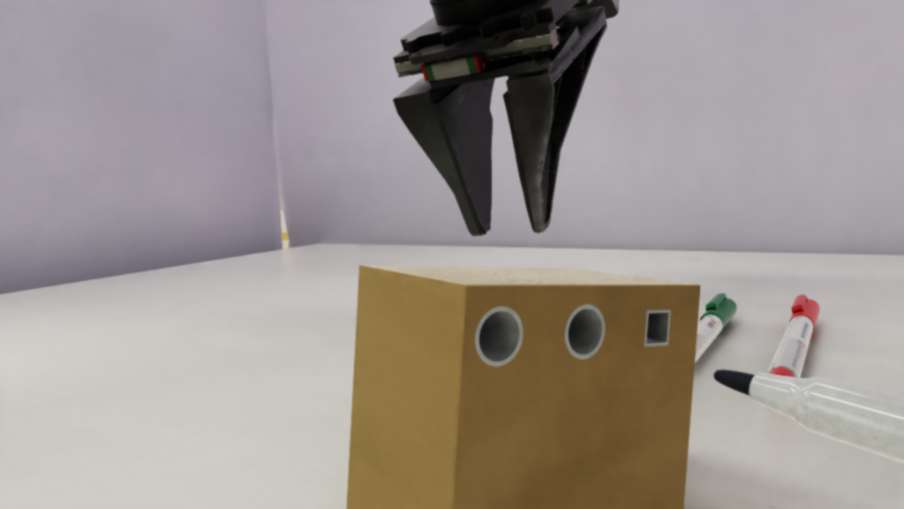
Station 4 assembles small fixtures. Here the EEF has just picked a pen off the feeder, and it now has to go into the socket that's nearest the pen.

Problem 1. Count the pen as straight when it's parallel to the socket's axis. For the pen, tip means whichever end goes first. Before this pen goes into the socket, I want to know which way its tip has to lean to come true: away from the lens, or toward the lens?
Away from the lens
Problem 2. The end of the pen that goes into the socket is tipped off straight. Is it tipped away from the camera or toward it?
toward
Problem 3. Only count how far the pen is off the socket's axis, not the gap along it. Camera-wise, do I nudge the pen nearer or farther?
farther
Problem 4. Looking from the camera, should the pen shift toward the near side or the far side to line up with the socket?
Far side
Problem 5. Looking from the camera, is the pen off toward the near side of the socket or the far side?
Near side
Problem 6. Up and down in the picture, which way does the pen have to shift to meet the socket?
Up
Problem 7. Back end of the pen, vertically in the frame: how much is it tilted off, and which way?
2°, down
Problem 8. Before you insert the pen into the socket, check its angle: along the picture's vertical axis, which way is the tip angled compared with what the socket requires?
Up
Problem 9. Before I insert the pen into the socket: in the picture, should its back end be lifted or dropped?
Lifted
